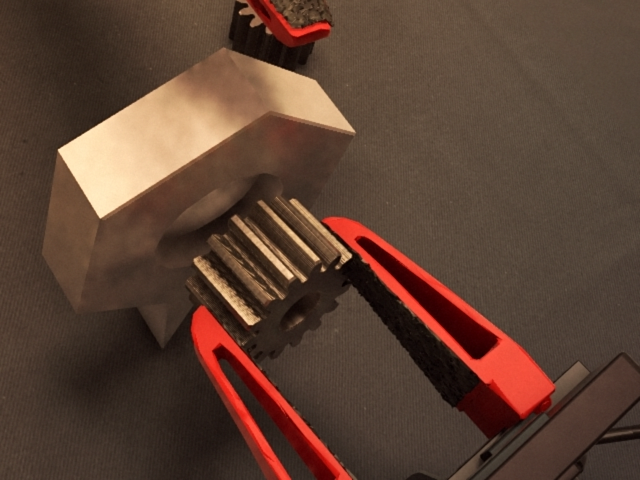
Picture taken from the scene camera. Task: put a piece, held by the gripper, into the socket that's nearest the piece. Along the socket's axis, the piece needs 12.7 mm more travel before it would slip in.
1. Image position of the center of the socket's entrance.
(220,222)
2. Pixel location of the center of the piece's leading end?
(244,250)
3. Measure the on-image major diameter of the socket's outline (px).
148
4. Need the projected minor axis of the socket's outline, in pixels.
56
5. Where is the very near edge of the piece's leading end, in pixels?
(223,221)
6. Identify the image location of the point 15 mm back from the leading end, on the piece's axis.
(277,285)
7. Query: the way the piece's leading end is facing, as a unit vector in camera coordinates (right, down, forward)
[-0.65, -0.65, 0.39]
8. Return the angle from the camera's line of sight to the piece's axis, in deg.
63.6
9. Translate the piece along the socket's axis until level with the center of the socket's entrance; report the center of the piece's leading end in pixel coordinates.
(221,216)
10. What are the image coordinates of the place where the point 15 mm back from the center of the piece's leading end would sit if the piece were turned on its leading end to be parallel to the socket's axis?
(272,292)
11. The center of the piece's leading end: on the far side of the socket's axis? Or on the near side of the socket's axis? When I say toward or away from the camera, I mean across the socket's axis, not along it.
Near side
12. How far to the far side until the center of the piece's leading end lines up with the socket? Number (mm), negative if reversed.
3.4
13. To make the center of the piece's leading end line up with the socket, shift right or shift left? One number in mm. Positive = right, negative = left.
-1.2
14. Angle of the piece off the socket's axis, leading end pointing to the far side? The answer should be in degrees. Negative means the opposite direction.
7.1
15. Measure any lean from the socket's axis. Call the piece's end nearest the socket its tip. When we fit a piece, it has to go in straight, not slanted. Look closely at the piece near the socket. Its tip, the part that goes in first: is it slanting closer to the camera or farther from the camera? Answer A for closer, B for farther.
B
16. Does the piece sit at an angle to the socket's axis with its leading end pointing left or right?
Left
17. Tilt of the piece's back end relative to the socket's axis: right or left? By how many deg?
7.9° right
